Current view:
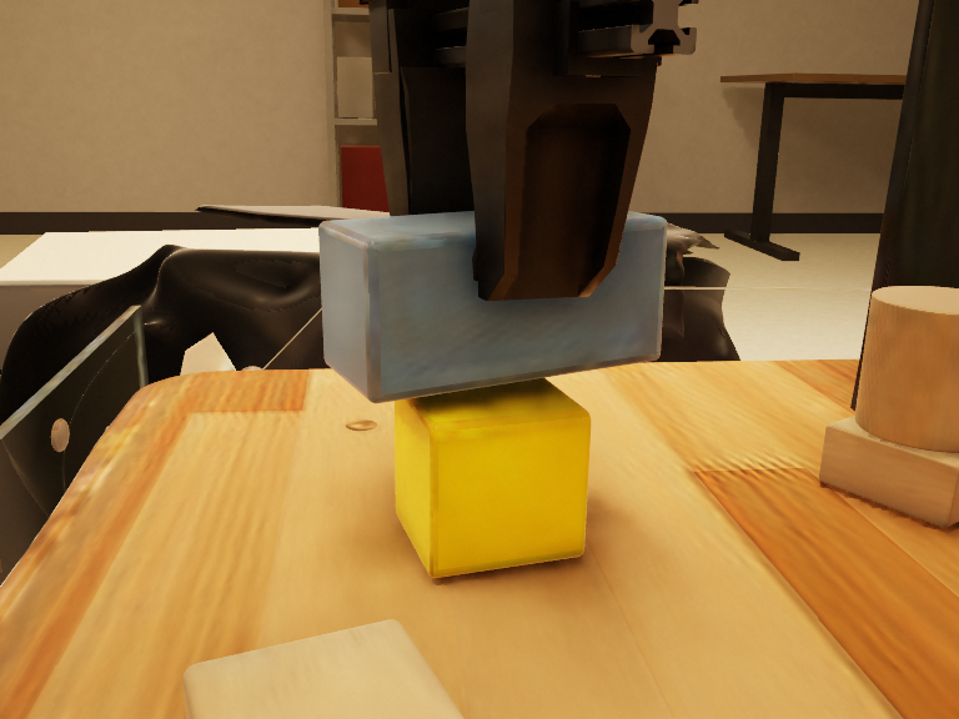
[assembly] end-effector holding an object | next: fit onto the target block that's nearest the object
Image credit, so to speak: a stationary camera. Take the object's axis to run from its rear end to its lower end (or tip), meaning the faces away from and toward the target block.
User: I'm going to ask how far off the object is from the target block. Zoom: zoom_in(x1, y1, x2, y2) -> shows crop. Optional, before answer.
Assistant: zoom_in(120, 70, 650, 600)
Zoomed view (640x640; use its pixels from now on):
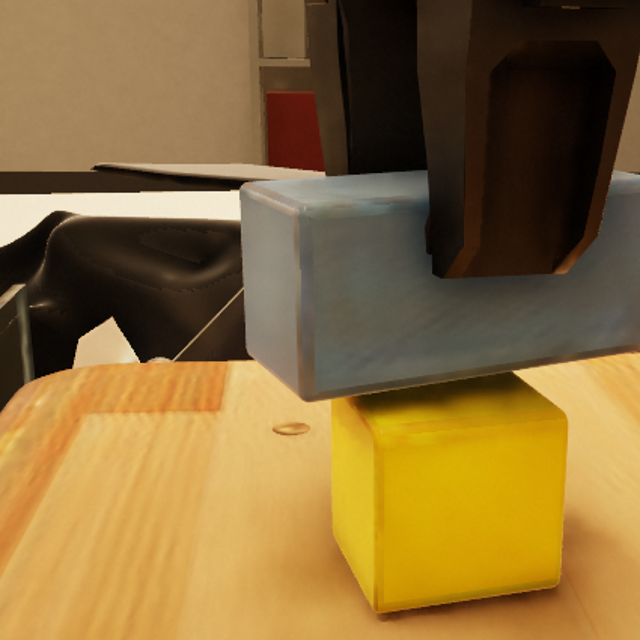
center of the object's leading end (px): (450, 353)
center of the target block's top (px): (444, 391)
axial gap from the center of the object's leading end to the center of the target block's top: 3.6 mm
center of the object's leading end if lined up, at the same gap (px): (444, 369)
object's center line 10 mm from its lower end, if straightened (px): (451, 294)
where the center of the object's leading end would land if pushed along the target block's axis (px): (449, 375)
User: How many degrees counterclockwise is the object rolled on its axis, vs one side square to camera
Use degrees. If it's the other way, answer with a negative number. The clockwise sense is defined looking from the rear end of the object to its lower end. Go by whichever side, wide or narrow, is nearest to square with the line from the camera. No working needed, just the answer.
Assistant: 26
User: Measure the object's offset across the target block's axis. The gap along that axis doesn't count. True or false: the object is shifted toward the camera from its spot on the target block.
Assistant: False
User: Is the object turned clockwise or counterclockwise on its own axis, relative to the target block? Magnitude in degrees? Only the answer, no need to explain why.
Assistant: counterclockwise, 8°
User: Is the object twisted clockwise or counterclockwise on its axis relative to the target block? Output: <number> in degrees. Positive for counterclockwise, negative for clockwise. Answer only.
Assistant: 8
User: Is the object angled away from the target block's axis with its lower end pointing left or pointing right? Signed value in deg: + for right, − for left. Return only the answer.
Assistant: 1
